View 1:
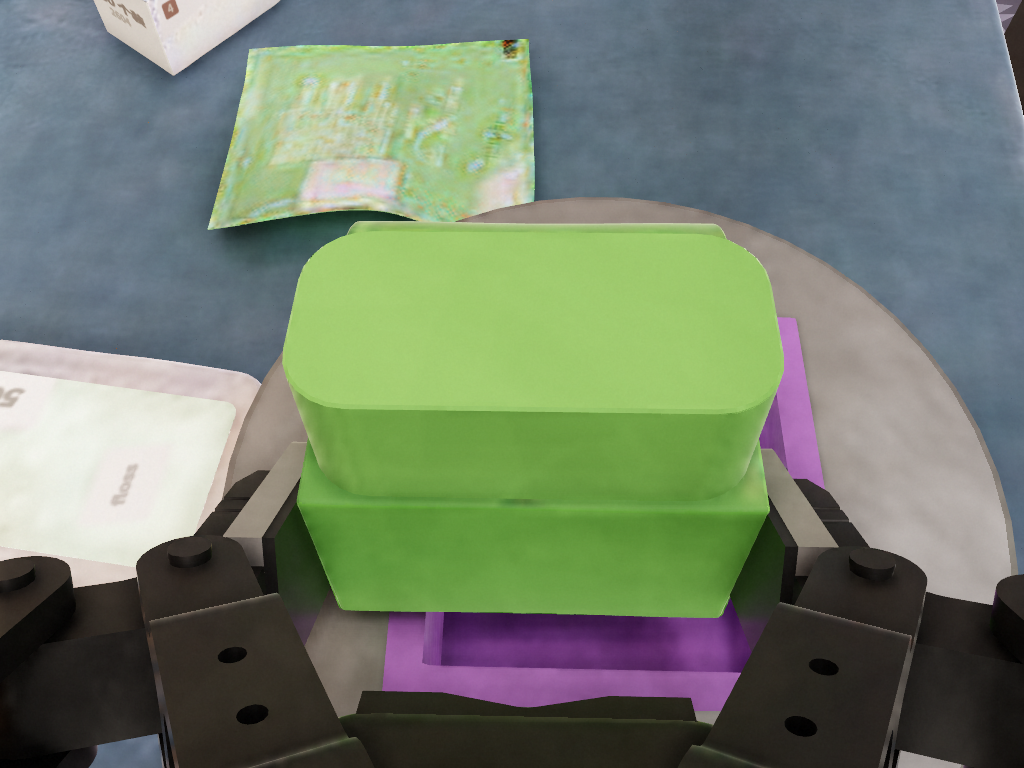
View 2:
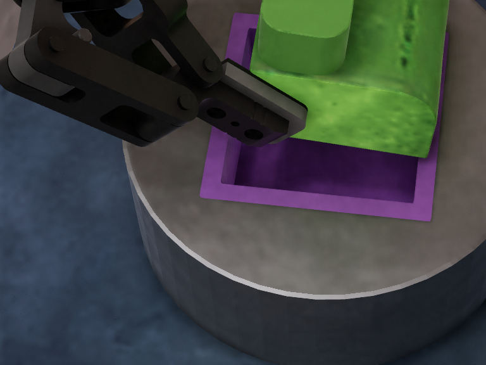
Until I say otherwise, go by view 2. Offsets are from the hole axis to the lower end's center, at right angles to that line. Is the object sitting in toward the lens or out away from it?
out

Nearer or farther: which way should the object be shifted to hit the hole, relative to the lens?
Nearer

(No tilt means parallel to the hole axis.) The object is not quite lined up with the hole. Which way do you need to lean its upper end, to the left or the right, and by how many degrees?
To the left, 5°

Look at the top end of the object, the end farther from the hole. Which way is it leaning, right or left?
Right

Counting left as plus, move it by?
6.7 mm

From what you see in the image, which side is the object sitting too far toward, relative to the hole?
The right
